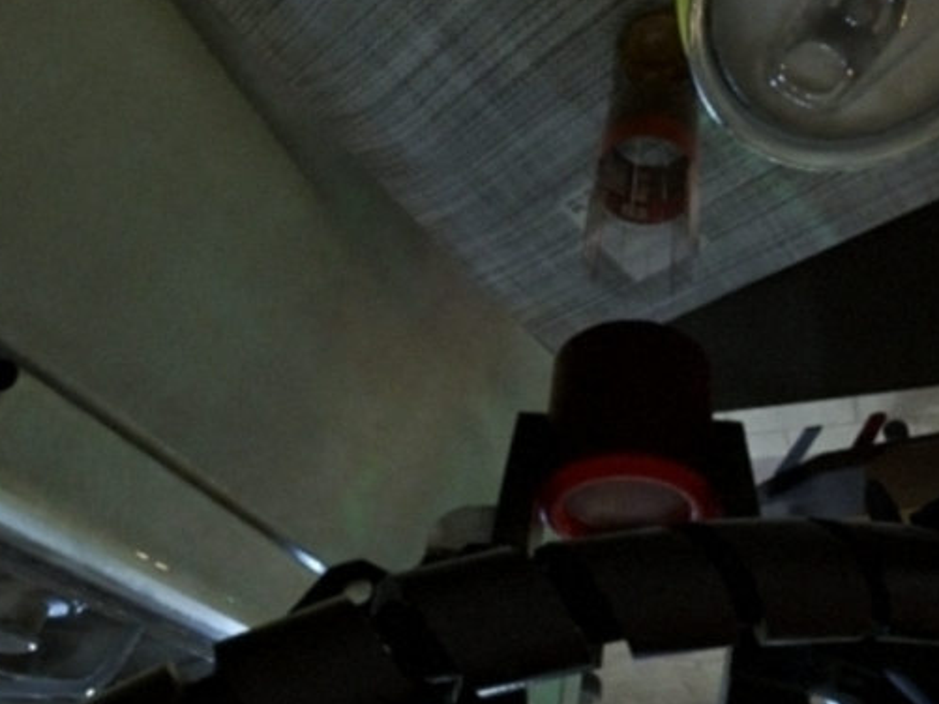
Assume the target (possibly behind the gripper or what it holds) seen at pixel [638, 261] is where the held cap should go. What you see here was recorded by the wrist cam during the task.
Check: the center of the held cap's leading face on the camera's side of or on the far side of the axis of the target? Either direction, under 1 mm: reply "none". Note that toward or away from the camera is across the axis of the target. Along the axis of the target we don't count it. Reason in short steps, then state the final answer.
Leading end at (631, 375), target at (638, 261)
Gap along the axis ≈ 38.3 mm
Pushed straight on, it lands at (640, 267)
Its miss has a component of 6.1 px away from the camera
Scale that way ≈ 2.69 px/mm
Offset = 6.1 / 2.69 = 2.3 mm
Answer: far side
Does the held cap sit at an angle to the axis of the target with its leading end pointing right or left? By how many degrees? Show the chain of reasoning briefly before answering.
Leading end at (631, 375)
30 mm back along its center line: (630, 481)
If it were straight, that would be at (622, 484)
The difference has a component of 7.5 px right
At about 4.66 px/mm, that's 7.5 / 4.66 = 1.6 mm
Its tail end leans asin(1.6 / 30) = 3° that way, so its leading end points left
Answer: left, 3°
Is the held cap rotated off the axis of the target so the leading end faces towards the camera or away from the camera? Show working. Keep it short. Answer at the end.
If it were straight, the held cap would be seen about 52° from end-on
It's seen about 49° from end-on
Its tail end leans 52 - 49 = 3° towards the camera, so its leading end points away from the camera
Answer: away
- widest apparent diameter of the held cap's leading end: 158 px
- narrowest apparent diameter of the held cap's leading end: 106 px
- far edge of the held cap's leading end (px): (627, 424)
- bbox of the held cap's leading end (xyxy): [552, 318, 710, 424]
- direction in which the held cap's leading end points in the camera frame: [0.02, -0.74, 0.67]
